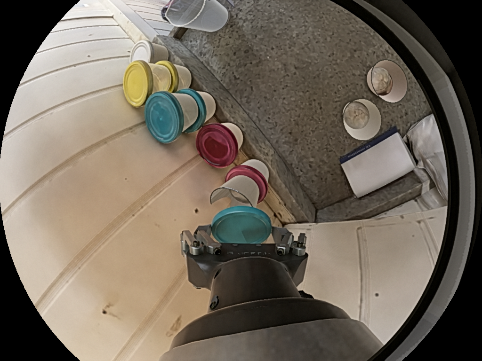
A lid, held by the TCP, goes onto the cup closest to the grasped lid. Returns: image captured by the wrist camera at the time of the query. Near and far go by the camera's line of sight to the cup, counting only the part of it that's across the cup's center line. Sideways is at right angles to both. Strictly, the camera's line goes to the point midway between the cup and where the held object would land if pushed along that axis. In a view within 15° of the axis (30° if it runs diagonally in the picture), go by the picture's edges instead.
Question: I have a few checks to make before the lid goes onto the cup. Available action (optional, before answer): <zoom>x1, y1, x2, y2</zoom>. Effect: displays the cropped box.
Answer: <zoom>170, 150, 330, 310</zoom>
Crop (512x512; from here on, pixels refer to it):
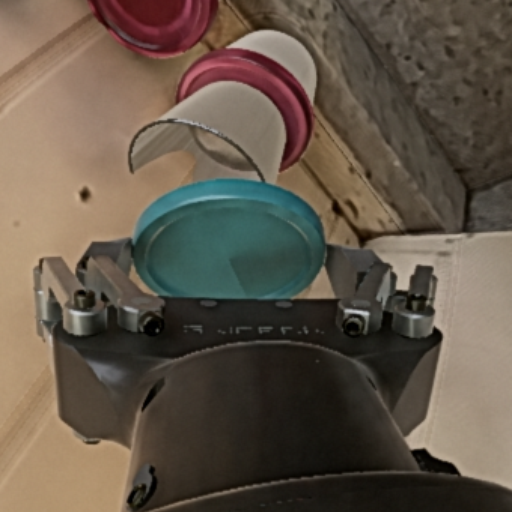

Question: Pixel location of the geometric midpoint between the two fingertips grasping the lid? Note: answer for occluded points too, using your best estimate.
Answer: [227, 244]

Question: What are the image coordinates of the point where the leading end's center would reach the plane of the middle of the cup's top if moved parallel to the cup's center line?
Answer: [255, 198]

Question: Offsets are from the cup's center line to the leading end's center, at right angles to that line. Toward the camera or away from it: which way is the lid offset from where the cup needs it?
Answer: Toward

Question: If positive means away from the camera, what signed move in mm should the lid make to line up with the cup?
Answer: +15.5 mm

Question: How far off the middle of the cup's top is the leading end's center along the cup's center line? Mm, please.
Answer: 32.4 mm

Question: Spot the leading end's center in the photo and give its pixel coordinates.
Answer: [228, 247]

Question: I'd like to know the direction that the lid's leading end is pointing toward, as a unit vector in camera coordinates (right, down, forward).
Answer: [-0.02, -0.57, 0.82]

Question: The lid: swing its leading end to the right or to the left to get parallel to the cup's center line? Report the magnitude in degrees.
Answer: 23° right

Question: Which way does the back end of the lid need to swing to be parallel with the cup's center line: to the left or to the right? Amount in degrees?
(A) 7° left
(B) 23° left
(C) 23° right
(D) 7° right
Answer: B

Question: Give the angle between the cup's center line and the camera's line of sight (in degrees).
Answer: 50

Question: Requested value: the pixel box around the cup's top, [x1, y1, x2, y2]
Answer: [127, 120, 270, 242]

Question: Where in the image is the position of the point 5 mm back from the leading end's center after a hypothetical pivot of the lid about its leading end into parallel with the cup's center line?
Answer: [223, 255]

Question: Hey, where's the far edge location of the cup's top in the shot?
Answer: [173, 226]

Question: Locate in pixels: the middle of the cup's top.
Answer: [195, 186]

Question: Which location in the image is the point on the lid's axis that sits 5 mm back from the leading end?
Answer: [228, 256]
